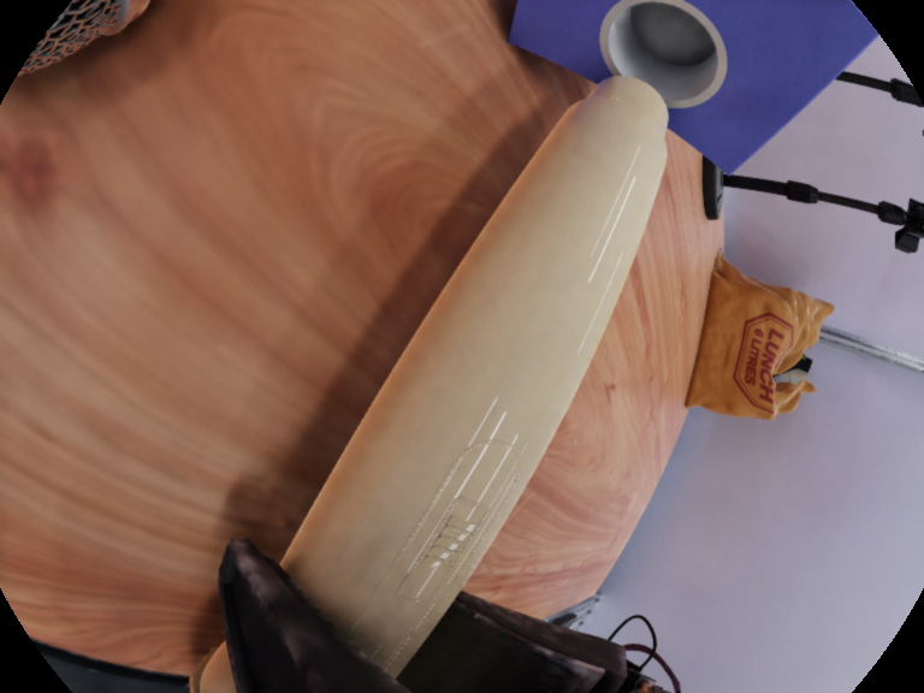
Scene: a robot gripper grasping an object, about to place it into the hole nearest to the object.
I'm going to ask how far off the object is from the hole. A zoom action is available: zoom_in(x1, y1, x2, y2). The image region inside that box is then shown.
zoom_in(320, 0, 840, 520)
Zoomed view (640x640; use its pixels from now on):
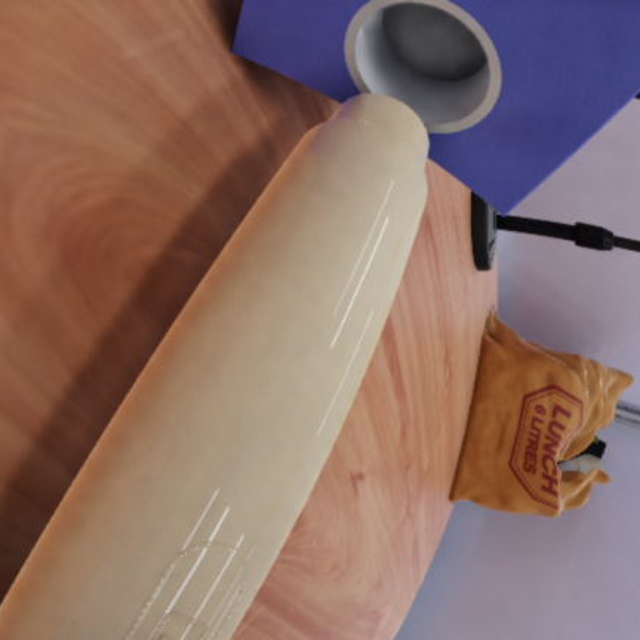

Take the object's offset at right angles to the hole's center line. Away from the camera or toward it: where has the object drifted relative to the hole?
Away from it

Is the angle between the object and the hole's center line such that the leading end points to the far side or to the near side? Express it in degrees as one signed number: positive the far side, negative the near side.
-3

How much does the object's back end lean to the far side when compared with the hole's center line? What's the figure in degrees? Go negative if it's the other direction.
3

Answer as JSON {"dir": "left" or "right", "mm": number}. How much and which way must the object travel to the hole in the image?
{"dir": "right", "mm": 1.1}

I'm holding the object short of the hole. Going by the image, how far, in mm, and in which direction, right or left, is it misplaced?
1.1 mm, left

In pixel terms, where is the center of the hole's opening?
(421, 65)

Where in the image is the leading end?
(382, 133)

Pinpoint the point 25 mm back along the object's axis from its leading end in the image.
(355, 187)

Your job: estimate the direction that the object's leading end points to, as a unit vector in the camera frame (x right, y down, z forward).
[0.50, -0.85, 0.17]

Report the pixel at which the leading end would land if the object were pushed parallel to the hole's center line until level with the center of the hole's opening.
(385, 128)

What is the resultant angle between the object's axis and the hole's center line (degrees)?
3 degrees
